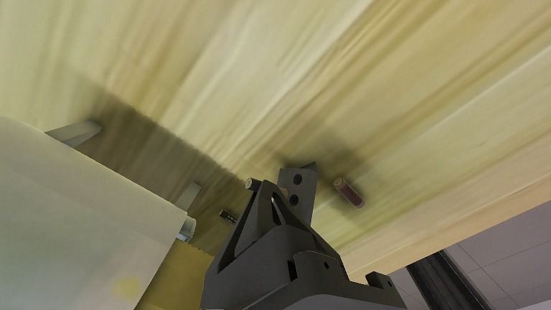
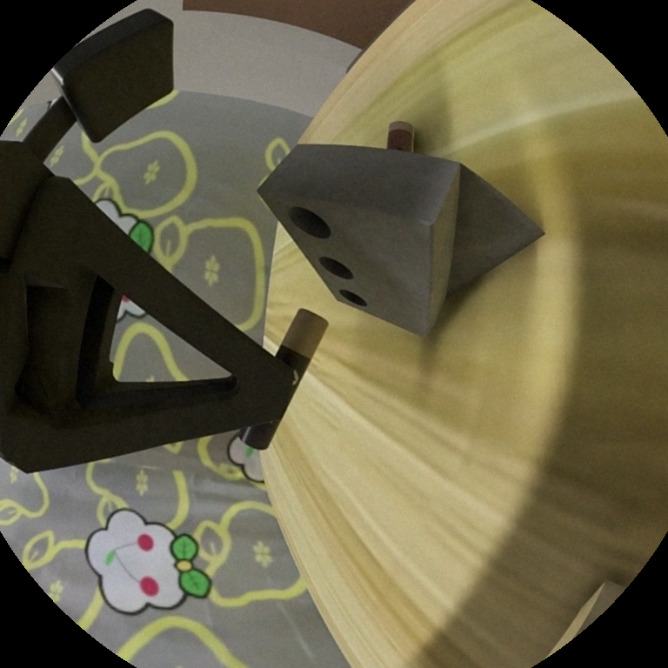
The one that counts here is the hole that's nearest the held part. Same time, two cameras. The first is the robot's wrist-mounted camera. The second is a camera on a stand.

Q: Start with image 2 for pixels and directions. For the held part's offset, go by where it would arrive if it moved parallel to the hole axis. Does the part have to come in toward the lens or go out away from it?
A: in
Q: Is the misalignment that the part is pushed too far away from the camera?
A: Yes
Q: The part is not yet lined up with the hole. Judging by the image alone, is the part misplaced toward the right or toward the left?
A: Toward the right
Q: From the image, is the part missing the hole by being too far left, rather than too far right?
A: No
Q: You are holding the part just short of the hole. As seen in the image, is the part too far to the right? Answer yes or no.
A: Yes
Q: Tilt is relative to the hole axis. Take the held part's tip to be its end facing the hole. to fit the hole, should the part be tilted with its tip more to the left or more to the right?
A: right
